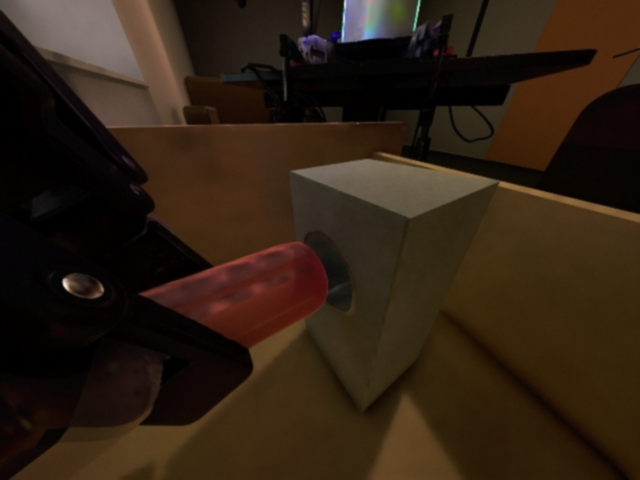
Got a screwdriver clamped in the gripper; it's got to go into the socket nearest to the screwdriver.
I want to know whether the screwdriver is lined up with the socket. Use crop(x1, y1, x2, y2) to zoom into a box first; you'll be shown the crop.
crop(200, 130, 410, 340)
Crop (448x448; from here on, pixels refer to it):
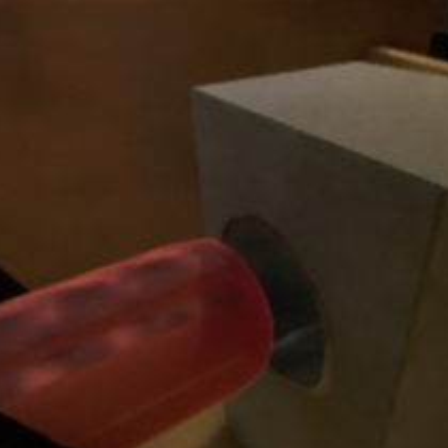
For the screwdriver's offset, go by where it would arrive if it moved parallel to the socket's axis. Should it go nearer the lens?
No
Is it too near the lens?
Yes
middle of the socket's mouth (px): [268, 306]
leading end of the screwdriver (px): [250, 295]
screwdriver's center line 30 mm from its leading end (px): [90, 366]
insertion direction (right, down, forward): [0.84, -0.31, 0.45]
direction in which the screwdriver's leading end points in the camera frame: [0.84, -0.31, 0.43]
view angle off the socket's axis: 65°
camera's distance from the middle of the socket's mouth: 8.2 cm
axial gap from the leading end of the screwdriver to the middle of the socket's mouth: 3.4 mm
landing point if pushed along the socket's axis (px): [265, 288]
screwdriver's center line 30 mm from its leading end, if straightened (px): [90, 366]
